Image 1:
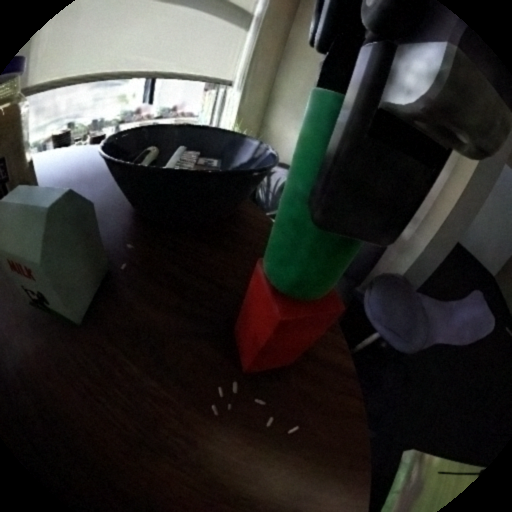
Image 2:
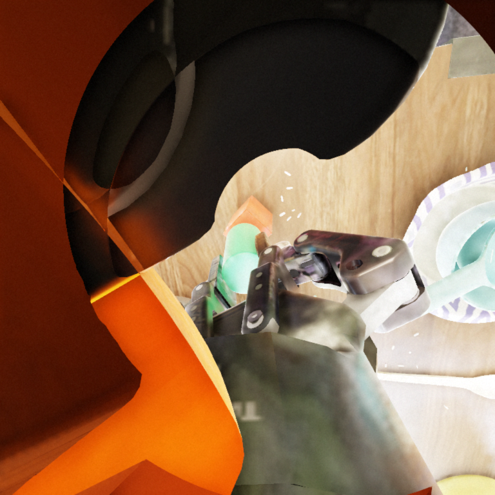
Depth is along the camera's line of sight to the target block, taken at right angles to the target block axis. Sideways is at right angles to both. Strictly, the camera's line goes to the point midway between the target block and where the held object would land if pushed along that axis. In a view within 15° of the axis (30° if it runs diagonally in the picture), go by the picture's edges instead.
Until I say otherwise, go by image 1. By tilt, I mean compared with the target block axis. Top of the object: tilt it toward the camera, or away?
Away
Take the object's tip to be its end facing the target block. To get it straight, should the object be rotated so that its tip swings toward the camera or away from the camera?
Toward the camera
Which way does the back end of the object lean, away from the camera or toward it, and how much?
Toward the camera, 7 degrees.
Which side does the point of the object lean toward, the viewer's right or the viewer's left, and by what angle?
The viewer's right, 2°
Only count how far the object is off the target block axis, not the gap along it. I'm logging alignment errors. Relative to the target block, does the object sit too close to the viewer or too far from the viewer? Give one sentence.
It sits too far from the viewer.
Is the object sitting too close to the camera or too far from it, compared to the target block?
Too far
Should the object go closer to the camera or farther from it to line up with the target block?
Closer
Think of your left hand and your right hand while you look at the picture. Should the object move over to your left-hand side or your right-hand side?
It should move over to the right-hand side.
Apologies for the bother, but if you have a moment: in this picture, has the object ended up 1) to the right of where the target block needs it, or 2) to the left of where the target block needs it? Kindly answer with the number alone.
2
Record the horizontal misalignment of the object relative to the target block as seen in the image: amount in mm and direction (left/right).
3.7 mm left
